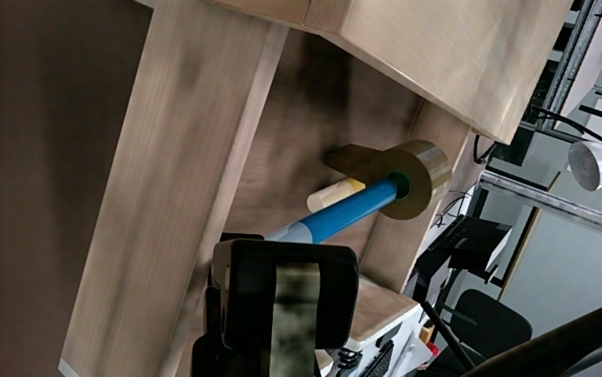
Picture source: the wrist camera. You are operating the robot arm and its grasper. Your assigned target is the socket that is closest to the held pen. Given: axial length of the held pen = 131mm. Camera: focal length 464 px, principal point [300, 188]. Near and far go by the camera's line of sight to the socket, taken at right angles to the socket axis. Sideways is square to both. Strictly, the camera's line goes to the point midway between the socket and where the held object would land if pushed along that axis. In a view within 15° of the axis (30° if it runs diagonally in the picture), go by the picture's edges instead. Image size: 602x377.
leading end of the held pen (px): [388, 189]
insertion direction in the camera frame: [0.59, -0.25, 0.77]
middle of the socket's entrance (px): [396, 185]
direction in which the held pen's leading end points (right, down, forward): [0.61, -0.25, 0.75]
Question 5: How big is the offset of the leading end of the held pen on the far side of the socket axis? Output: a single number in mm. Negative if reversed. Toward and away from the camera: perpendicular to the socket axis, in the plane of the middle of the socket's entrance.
4.7
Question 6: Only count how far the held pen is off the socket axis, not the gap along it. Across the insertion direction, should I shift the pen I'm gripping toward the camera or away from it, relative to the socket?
I should shift it toward the camera.
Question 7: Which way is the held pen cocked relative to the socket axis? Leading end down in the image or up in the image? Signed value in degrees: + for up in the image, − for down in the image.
-1
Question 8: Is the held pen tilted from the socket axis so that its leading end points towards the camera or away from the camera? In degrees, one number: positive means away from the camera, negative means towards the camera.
-1
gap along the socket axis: 2.8 mm
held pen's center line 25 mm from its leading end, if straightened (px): [369, 199]
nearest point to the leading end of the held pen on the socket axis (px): [394, 186]
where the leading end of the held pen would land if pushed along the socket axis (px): [390, 187]
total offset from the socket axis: 4.7 mm
